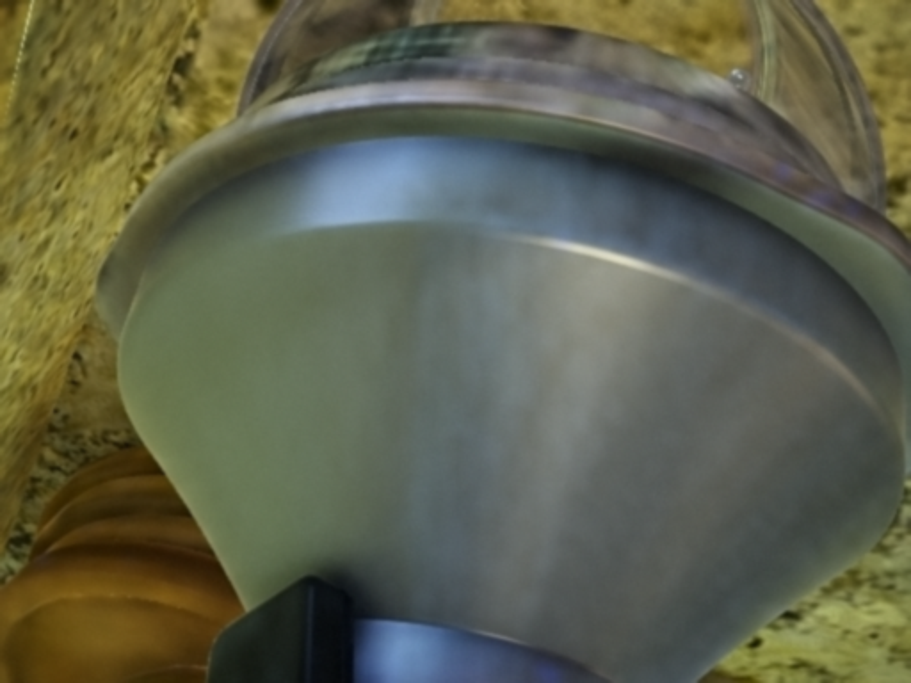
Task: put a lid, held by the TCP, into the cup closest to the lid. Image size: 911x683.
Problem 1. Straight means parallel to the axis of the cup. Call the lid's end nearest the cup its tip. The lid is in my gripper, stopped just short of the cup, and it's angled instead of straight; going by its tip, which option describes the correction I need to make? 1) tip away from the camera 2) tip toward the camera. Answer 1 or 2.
1

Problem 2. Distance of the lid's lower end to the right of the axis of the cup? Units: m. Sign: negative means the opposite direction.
0.0004

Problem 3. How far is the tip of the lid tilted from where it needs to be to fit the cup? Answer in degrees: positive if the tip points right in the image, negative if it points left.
-5°

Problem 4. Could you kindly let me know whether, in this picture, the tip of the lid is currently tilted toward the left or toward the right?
The tip is tilted toward the left.
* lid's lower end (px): (521, 290)
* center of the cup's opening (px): (536, 234)
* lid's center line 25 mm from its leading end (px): (502, 399)
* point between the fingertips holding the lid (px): (442, 666)
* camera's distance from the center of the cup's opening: 19.8 cm
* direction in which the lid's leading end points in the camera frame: [0.18, -0.80, 0.57]
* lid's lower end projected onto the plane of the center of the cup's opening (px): (538, 233)
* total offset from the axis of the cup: 0.0005 m
